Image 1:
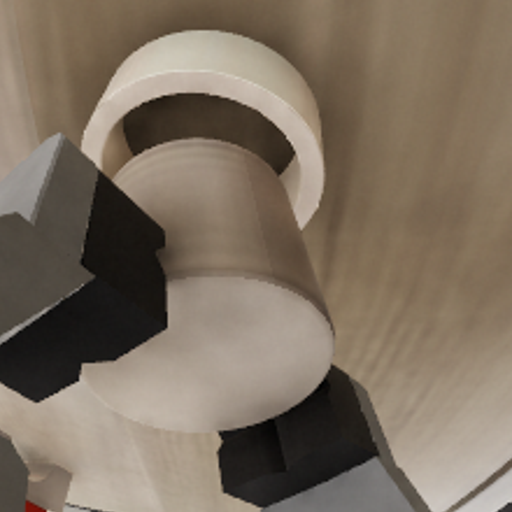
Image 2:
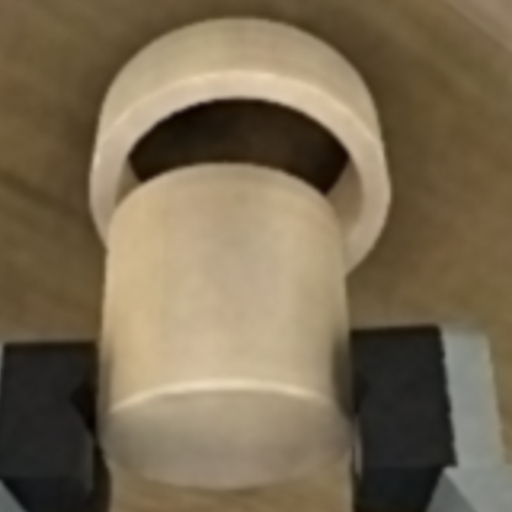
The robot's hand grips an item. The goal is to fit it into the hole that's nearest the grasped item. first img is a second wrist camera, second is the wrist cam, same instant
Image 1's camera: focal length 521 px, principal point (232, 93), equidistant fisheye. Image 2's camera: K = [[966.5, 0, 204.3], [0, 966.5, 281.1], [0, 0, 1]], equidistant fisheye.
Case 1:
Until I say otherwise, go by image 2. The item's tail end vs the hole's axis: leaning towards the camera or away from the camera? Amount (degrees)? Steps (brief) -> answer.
If it were straight, the item would be seen about 41° from end-on
It's seen about 54° from end-on
Its tail end leans 54 - 41 = 13° away from the camera, so its leading end points towards the camera
Answer: 13 deg away

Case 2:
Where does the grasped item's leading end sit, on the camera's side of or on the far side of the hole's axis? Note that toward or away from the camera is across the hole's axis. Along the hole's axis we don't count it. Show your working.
Image 2: leading end at (224, 233), hole at (239, 202)
Image 1: leading end at (196, 220), hole at (199, 180)
Let g be the gap along the axis, d the offset away from image 2's camera, and s the offset to the right in image 2
s ≈ -1.9 mm
In image 2 it looks 3.9 mm out along the axis: 0.63 g + 0.77 d + 0.01 s = 3.9
In image 1 it looks 6.1 mm out along the axis: 0.65 g - 0.54 d - 0.53 s = 6.1
Solving: g = 7.2 mm, d = -0.8 mm
Answer: camera's side
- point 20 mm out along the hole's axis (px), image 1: (179, 275)
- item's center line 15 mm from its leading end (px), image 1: (200, 286)
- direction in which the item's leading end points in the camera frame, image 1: [-0.10, -0.38, 0.92]
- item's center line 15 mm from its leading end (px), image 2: (225, 336)
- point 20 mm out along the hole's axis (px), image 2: (239, 310)
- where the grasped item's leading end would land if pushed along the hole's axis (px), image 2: (224, 198)
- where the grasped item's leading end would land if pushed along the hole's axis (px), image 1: (201, 190)
